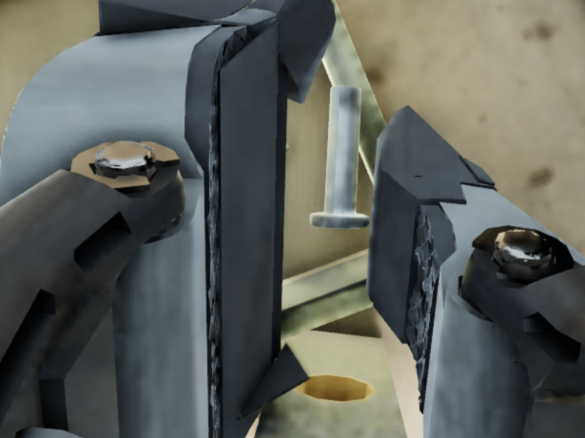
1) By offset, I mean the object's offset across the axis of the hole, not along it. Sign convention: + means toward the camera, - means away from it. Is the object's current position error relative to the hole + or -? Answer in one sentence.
The error is +.
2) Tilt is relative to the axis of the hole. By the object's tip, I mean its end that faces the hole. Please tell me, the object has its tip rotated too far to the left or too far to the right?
Too far to the right.
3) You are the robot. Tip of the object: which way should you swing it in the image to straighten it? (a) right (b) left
b
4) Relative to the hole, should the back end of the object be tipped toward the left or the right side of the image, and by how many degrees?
Toward the right side, 4 degrees
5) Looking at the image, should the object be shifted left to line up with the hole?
No
